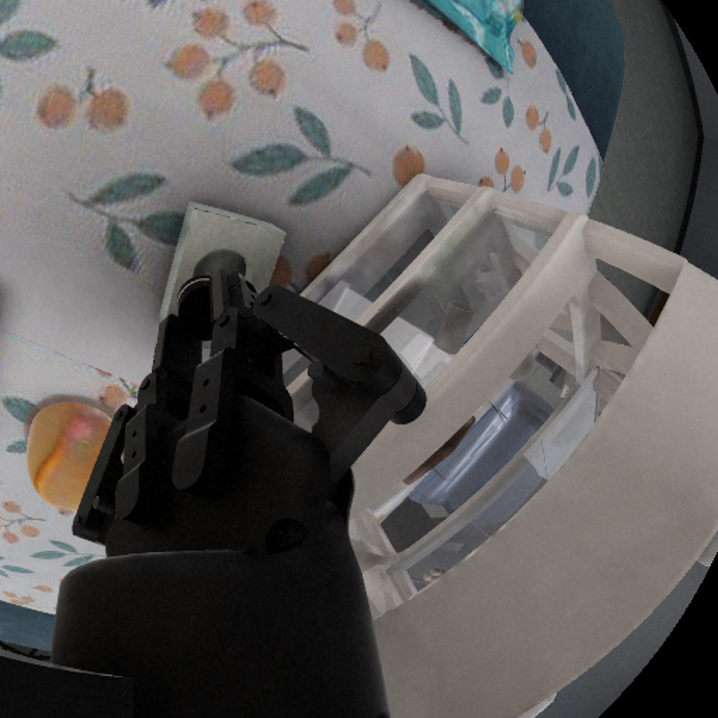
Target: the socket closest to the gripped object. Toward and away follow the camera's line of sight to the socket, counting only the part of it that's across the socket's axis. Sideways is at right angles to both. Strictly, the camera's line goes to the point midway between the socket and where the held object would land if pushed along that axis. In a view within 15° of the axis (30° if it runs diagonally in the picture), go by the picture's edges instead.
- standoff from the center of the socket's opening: 10.4 mm
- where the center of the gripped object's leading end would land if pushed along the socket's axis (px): (200, 291)
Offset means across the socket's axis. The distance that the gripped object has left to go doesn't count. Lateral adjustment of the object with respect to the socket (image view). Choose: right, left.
Right
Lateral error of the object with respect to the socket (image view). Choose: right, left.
Left
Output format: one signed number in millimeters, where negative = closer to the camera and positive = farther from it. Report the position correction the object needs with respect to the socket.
-1.9
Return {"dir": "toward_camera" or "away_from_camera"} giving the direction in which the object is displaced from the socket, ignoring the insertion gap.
{"dir": "away_from_camera"}
